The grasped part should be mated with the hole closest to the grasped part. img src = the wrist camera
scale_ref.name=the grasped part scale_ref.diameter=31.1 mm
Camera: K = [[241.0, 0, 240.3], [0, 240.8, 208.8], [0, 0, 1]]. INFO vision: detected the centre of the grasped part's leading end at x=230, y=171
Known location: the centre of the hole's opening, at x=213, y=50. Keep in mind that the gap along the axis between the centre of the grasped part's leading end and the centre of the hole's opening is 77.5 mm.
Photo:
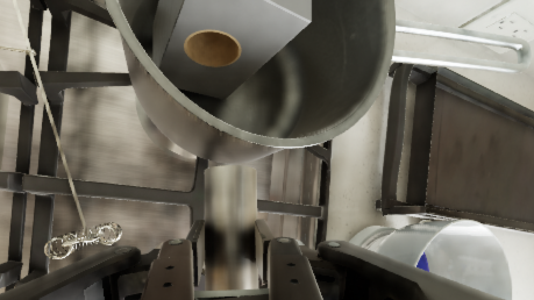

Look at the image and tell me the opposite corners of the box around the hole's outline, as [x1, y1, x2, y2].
[186, 31, 238, 65]
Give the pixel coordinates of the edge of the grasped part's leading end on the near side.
x=231, y=165
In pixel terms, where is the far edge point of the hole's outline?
x=213, y=65
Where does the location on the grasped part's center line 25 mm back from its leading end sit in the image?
x=231, y=212
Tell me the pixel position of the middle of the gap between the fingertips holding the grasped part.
x=230, y=236
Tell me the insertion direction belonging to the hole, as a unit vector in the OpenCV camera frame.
[0.00, -1.00, -0.01]
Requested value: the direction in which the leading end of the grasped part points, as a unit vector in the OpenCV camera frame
[-0.01, -1.00, 0.04]
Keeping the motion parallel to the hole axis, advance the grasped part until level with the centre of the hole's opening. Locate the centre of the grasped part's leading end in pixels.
x=230, y=40
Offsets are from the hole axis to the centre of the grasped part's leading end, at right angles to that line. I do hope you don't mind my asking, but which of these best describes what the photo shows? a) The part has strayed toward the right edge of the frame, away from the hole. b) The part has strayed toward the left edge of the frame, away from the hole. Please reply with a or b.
a
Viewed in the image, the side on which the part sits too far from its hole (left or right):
Right
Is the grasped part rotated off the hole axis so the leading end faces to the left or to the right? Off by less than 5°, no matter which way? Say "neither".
neither
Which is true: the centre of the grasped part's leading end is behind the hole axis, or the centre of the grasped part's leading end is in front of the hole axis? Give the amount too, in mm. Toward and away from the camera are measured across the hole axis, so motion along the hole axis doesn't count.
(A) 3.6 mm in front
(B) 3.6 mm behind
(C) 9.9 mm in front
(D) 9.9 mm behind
C
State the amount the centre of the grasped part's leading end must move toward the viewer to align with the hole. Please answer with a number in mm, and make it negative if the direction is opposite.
-9.9
